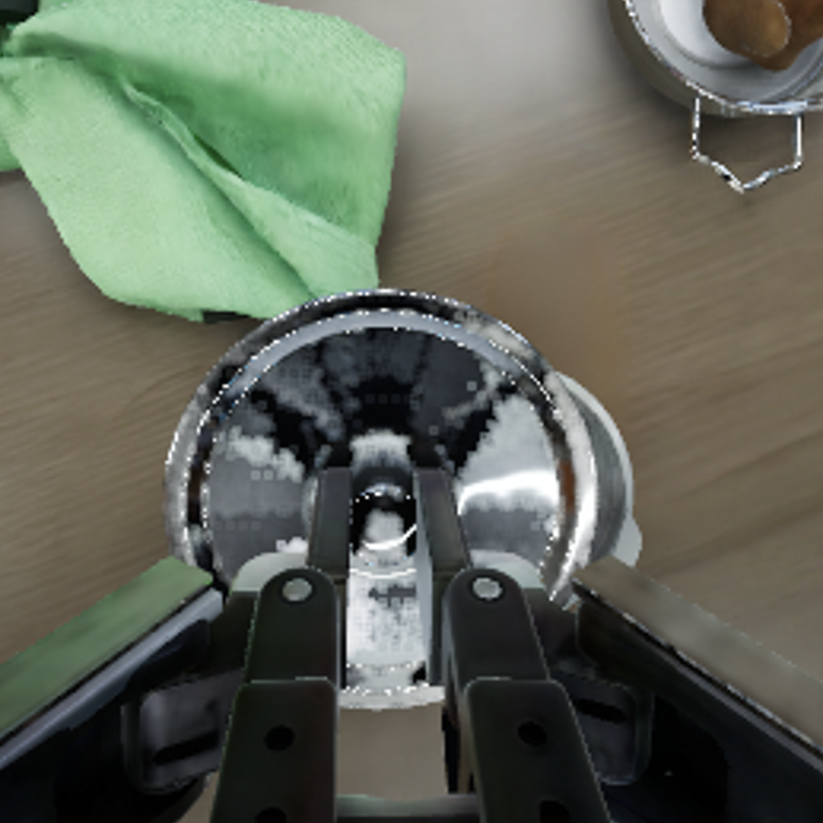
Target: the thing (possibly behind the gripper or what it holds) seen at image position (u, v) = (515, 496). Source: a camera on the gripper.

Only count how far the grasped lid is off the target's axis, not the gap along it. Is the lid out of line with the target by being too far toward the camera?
Yes
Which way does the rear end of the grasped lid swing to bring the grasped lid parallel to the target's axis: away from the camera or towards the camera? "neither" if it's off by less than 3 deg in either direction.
towards
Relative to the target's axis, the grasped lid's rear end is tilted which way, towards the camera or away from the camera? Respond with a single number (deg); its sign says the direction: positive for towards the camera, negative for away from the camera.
-8.8
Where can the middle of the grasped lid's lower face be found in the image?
(382, 499)
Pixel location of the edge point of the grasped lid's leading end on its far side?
(449, 689)
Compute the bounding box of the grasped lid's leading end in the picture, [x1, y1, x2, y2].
[165, 288, 593, 701]
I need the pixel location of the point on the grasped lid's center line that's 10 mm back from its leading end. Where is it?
(383, 523)
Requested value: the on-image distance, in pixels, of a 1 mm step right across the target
3.9
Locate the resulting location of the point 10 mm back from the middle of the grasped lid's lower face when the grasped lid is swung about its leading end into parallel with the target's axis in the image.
(383, 515)
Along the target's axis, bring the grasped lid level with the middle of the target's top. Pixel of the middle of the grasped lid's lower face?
(382, 474)
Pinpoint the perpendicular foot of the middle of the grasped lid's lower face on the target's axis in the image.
(532, 525)
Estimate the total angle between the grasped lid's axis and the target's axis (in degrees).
9.1
